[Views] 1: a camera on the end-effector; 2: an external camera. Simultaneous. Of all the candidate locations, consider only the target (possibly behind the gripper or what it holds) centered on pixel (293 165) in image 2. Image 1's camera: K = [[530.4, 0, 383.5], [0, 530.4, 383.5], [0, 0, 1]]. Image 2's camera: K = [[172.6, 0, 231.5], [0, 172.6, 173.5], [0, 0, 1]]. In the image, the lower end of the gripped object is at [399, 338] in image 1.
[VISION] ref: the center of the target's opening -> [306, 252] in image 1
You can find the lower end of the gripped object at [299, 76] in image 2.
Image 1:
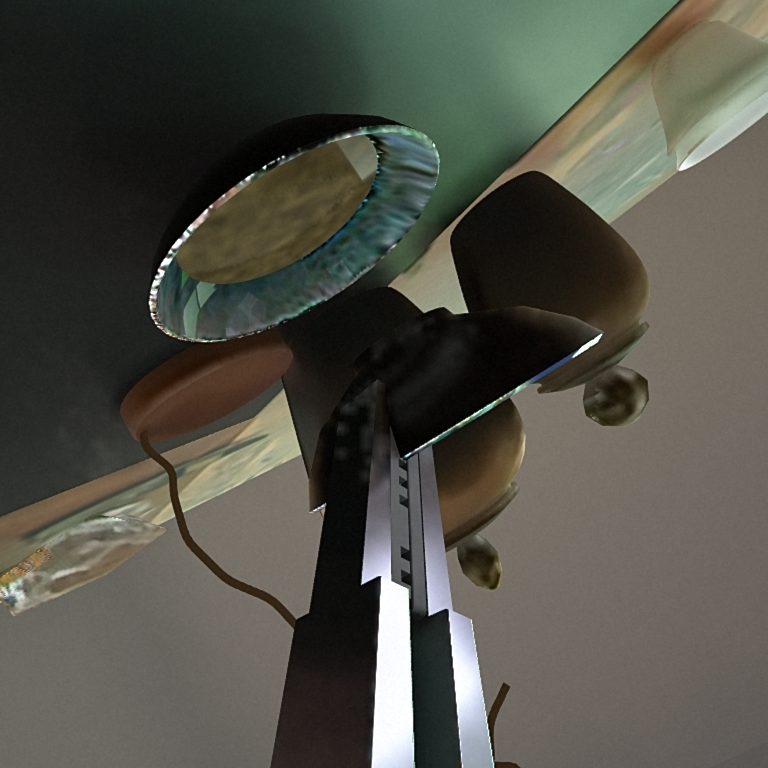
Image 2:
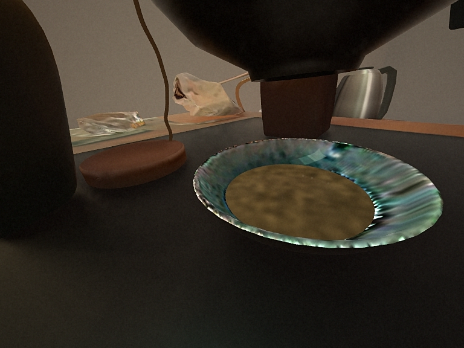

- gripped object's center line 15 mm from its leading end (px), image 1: [429, 386]
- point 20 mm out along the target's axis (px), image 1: [345, 314]
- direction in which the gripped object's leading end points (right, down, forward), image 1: [-0.52, -0.85, 0.12]
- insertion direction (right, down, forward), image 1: [-0.53, -0.84, 0.13]
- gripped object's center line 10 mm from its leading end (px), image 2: [302, 35]
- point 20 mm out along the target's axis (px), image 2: [297, 116]
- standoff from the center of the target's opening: 32.8 mm
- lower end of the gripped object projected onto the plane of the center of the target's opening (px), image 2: [291, 174]
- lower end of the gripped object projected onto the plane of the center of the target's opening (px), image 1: [335, 239]
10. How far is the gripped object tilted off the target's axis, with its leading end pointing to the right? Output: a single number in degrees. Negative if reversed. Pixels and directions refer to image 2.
1
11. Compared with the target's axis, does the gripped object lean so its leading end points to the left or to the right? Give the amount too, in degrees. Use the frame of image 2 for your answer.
1° right
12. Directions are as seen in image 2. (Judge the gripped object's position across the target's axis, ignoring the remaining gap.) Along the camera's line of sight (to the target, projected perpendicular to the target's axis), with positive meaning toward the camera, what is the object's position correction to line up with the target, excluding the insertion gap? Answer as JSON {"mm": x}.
{"mm": -9.2}
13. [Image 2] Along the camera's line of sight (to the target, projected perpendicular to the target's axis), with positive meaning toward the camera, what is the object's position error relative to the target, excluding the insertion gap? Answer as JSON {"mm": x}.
{"mm": 9.2}
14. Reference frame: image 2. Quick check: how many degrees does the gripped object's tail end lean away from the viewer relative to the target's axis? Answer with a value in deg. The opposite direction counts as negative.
1
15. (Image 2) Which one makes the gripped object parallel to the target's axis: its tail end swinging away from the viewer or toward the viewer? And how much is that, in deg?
1° toward
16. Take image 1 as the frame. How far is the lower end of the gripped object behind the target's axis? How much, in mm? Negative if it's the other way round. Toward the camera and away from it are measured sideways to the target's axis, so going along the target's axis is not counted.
3.1
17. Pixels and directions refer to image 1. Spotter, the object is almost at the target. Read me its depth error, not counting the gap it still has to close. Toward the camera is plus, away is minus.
-3.1 mm
